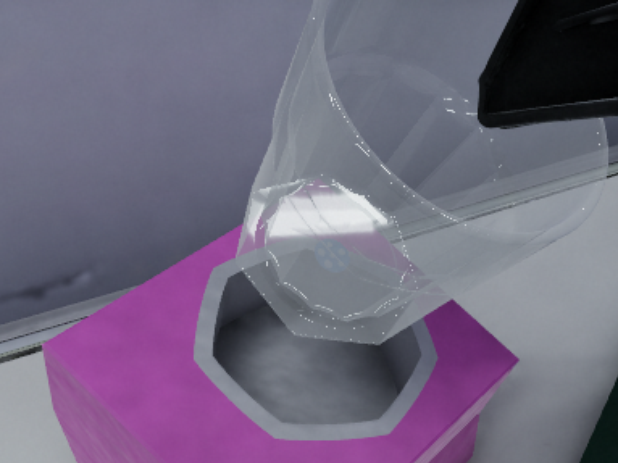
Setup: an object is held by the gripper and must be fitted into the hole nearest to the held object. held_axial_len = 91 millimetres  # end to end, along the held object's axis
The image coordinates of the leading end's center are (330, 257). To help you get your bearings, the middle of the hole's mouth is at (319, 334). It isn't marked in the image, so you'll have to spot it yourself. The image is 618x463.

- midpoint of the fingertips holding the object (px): (502, 76)
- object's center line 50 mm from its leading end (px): (399, 176)
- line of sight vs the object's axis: 37°
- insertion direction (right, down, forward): [-0.31, 0.48, 0.82]
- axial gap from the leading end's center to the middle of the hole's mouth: 29.8 mm
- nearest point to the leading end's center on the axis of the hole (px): (335, 285)
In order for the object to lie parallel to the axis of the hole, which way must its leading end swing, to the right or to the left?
right
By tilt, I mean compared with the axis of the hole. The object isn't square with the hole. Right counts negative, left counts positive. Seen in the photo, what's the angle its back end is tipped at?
-13°
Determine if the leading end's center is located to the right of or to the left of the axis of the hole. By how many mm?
left, 4.5 mm
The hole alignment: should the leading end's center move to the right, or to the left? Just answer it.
right
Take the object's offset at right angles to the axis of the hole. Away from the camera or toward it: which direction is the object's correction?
Toward the camera.
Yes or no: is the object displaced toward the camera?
No
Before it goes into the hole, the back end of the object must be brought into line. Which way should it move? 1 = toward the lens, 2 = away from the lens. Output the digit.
2
